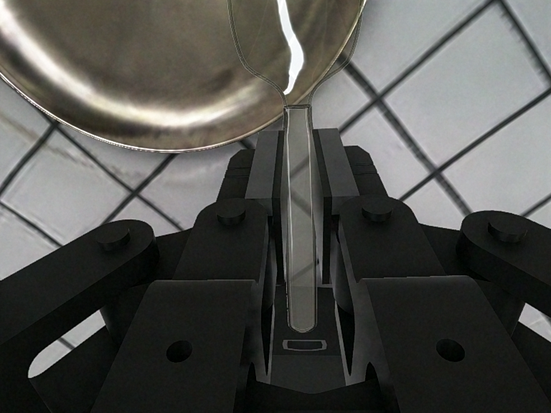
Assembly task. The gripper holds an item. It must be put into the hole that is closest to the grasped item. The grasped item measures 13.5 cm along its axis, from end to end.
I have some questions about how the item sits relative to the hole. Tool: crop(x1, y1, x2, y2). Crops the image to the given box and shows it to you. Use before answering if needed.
crop(240, 240, 390, 390)
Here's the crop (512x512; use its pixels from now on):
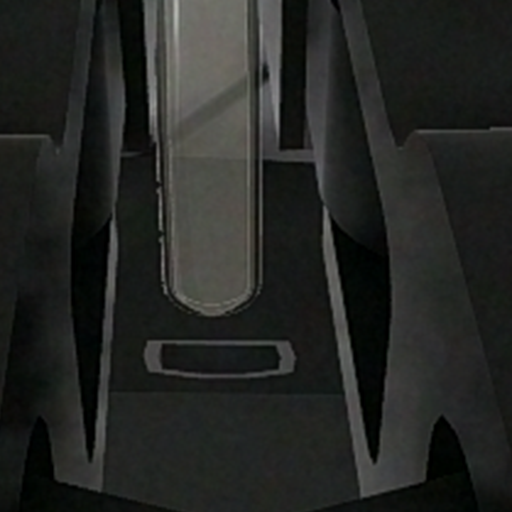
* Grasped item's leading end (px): (213, 315)
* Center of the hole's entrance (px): (219, 359)
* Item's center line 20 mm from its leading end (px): (209, 178)
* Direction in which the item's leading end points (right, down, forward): [0.06, 0.86, 0.50]
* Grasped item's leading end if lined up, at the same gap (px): (219, 327)
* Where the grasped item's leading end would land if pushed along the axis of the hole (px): (213, 346)
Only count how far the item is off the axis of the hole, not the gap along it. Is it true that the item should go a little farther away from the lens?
No
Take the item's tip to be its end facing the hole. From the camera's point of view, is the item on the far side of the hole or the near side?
The far side
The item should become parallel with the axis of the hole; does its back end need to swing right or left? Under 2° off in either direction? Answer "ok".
ok
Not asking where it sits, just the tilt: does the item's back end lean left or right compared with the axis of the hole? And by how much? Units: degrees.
1° left
